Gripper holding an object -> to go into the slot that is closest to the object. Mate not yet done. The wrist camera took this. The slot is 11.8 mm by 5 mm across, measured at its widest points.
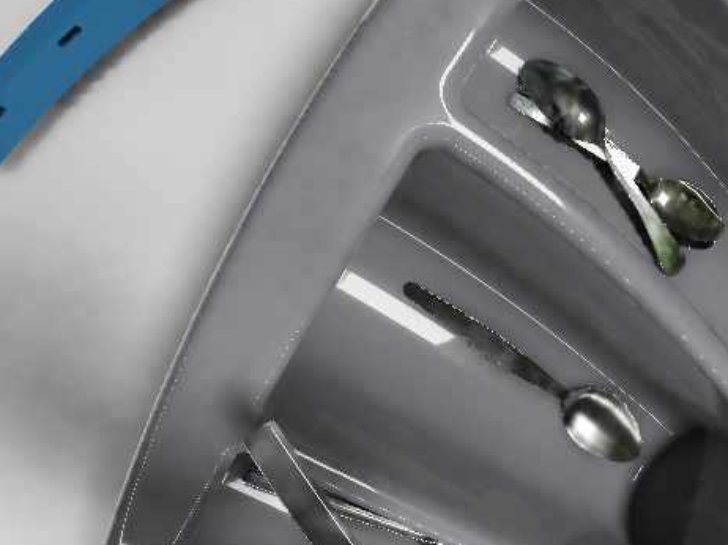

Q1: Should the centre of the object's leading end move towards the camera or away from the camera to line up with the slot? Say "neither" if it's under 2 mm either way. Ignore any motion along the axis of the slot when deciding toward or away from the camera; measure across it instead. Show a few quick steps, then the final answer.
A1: Leading end at [256, 429], slot at [69, 36]
Gap along the axis ≈ 191.8 mm
Pushed straight in, it lands at [70, 35]
Its miss has a component of 0.8 px towards the camera
Scale that way ≈ 1.71 px/mm
Offset = 0.8 / 1.71 = 0.5 mm
So: neither
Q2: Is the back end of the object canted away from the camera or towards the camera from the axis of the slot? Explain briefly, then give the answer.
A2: If it were straight, the object would be seen about 82° from end-on
It's seen about 93° from end-on
Its back end leans 93 - 82 = 11° away from the camera, so its leading end points towards the camera
So: Away
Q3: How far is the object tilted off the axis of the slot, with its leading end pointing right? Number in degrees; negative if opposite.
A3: -7
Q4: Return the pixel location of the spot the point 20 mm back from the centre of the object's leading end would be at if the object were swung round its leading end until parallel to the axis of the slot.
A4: [293, 497]
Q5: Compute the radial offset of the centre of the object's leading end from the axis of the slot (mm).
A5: 0.7
